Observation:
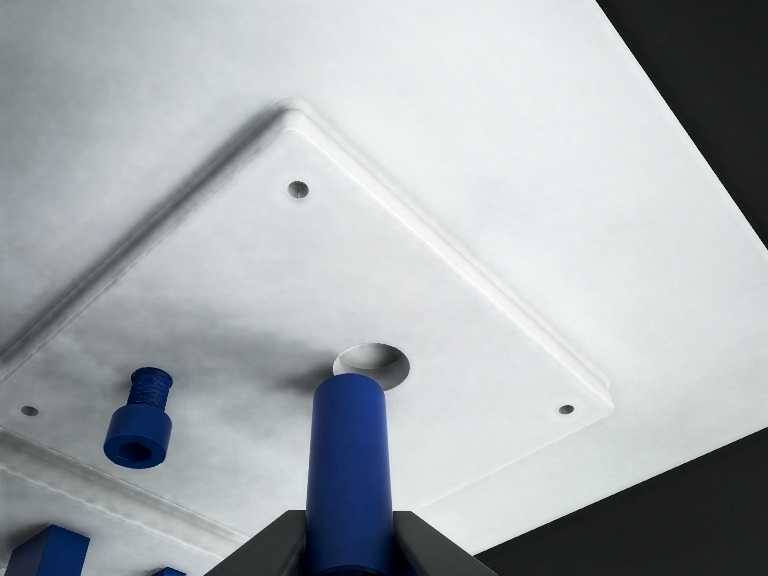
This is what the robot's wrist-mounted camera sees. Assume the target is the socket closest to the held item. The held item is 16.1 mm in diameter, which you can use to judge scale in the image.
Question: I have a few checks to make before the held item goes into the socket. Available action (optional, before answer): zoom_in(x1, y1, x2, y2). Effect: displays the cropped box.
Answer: zoom_in(180, 206, 550, 576)
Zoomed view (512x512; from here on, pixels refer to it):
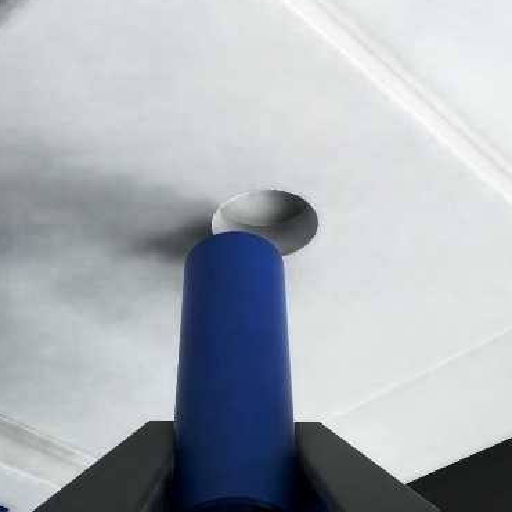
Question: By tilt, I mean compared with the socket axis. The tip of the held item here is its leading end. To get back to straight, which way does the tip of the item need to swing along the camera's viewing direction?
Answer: Toward the camera
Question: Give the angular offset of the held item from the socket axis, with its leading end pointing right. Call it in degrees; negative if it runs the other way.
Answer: 0
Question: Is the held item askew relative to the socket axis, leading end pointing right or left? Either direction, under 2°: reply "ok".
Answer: ok
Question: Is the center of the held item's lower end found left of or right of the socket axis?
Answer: Left
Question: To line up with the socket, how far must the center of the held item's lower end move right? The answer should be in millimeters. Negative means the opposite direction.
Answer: 5.1
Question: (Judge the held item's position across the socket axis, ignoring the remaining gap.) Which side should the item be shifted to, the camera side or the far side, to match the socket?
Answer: The camera side, 2.6 mm.
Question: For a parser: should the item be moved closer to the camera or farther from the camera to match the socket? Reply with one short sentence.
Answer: It should be moved closer to the camera.
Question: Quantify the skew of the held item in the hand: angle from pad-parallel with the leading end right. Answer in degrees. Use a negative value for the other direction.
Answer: 0
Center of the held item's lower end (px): (234, 268)
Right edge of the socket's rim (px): (317, 224)
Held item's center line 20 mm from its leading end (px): (234, 361)
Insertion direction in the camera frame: [-0.05, -0.68, 0.73]
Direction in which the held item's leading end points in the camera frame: [-0.04, -0.53, 0.84]
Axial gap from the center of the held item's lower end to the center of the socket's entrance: 6.5 mm
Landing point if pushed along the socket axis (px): (234, 237)
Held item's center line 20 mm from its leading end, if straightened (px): (236, 377)
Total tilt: 11°
